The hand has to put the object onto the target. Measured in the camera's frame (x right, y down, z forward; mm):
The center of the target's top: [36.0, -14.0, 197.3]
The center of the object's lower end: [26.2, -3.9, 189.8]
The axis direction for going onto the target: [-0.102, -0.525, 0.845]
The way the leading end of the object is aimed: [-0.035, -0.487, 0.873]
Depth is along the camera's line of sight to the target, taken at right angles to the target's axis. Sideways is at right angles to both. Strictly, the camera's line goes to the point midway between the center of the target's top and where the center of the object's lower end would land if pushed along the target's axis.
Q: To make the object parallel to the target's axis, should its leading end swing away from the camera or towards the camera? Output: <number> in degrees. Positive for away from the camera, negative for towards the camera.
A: -4
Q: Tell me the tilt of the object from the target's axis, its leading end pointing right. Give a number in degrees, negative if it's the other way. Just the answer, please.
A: +2
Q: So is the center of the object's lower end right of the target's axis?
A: no
